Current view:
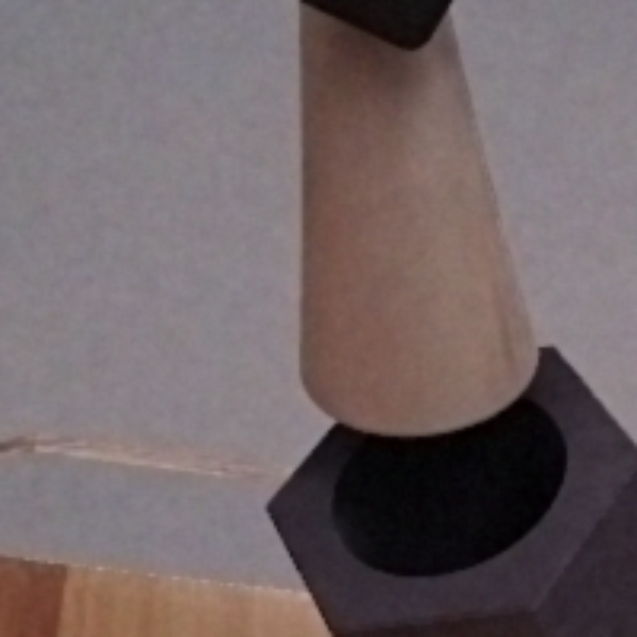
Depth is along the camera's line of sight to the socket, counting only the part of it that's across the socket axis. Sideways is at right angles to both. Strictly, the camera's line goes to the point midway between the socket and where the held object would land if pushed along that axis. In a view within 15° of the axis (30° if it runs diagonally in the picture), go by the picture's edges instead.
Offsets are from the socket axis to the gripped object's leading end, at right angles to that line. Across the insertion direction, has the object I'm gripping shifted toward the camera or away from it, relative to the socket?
It has shifted away from the camera.
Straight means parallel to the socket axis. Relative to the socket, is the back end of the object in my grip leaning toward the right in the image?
Yes
